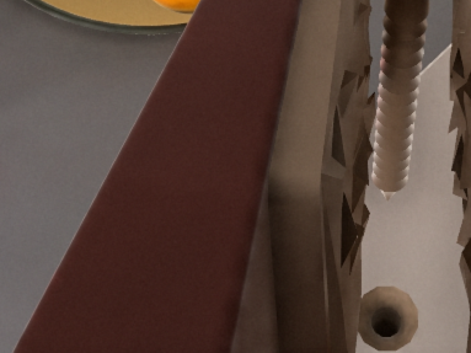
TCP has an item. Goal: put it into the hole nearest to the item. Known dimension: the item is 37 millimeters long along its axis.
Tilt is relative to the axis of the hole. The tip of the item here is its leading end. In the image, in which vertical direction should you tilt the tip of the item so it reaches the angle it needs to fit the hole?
Up
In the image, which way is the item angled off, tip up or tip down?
Tip down
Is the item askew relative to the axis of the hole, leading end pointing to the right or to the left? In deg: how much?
2 degrees left
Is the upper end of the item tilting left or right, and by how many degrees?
Right, 2 degrees
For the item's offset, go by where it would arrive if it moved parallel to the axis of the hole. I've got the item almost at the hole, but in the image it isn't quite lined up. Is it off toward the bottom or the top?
top
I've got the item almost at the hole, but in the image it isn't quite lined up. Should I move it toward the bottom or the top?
bottom
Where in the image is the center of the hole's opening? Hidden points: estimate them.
(386, 318)
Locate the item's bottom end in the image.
(387, 201)
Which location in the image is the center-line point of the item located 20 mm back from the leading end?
(399, 85)
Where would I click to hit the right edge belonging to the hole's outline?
(413, 318)
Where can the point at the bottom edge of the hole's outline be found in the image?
(387, 346)
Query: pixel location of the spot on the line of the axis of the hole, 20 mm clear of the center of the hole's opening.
(391, 278)
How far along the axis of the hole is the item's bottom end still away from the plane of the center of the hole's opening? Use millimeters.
Can't tell exactly from nearly end-on: about 16 to 29 mm. A look from the side would settle it.
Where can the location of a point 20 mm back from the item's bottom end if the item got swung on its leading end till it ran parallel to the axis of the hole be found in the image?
(393, 127)
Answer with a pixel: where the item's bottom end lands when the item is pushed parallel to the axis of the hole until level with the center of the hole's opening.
(382, 257)
